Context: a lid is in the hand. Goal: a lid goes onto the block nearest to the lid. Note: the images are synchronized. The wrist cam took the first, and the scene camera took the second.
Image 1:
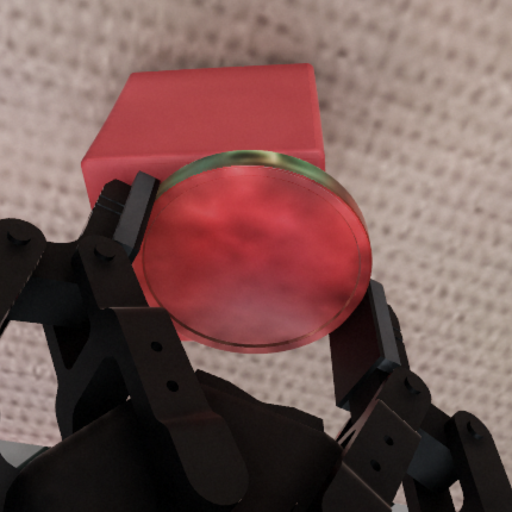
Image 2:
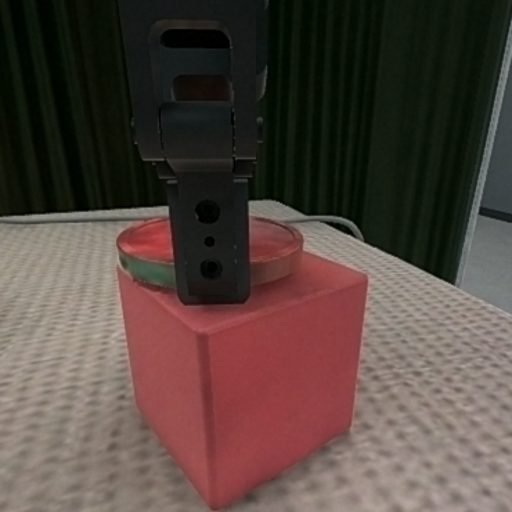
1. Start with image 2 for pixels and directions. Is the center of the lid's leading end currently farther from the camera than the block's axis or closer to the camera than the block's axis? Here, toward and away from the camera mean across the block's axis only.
Farther
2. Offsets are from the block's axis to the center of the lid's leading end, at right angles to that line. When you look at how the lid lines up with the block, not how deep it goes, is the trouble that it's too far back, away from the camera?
Yes
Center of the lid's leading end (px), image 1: (252, 251)
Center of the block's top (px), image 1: (214, 257)
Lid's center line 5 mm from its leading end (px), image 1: (251, 261)
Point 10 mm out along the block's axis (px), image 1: (211, 277)
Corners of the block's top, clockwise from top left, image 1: (77, 160), (326, 148), (330, 339), (121, 346)
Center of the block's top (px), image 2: (238, 266)
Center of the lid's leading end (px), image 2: (213, 254)
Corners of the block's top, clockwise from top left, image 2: (110, 261), (258, 232), (373, 272), (199, 331)
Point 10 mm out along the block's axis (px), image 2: (237, 241)
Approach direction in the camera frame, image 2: [-0.01, 0.92, 0.39]
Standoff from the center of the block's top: 2.3 mm
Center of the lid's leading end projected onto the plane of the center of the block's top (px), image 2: (213, 260)
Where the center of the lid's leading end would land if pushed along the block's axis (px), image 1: (252, 246)
